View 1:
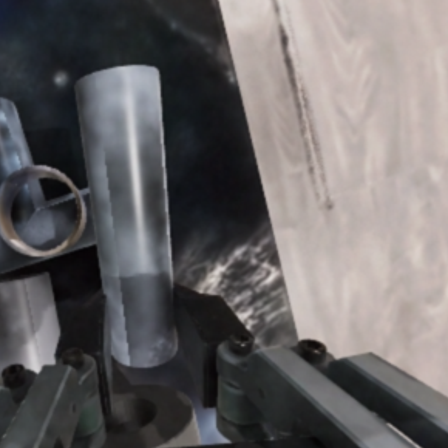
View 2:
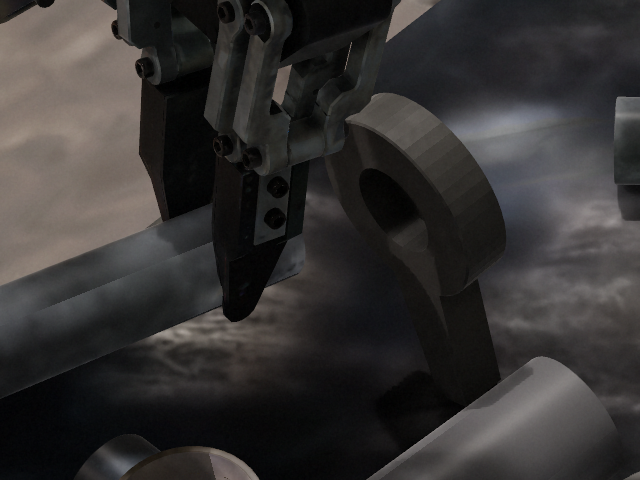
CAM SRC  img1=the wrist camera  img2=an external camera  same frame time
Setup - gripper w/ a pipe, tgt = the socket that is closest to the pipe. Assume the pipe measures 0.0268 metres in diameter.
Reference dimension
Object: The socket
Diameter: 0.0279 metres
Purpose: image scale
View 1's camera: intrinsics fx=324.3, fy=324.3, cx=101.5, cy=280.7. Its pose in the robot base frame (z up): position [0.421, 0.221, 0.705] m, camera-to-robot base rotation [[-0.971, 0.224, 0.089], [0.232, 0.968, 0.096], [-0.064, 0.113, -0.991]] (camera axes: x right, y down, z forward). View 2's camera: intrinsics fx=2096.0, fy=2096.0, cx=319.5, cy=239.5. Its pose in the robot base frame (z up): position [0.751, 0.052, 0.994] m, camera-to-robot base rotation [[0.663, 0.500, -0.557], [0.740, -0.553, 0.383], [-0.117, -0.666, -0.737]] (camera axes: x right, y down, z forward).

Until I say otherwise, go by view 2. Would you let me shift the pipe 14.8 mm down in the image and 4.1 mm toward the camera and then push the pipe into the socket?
Not yet. Swing the pipe's tail end 13° down in the image and 6° away from the camera, pivoting on its leading end. Then make that move, and guide it straight in.
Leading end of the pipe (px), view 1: (144, 349)
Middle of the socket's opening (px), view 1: (126, 414)
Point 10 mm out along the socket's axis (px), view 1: (121, 393)
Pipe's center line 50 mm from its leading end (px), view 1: (131, 229)
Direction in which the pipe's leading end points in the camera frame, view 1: [0.13, 0.94, 0.32]
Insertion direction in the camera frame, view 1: [0.23, 0.97, 0.10]
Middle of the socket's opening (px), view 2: (393, 210)
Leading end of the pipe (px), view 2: (278, 229)
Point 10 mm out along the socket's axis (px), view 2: (367, 230)
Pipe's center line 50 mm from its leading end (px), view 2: (121, 293)
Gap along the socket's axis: 29.4 mm
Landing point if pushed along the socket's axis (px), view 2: (356, 171)
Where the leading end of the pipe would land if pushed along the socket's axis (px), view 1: (159, 415)
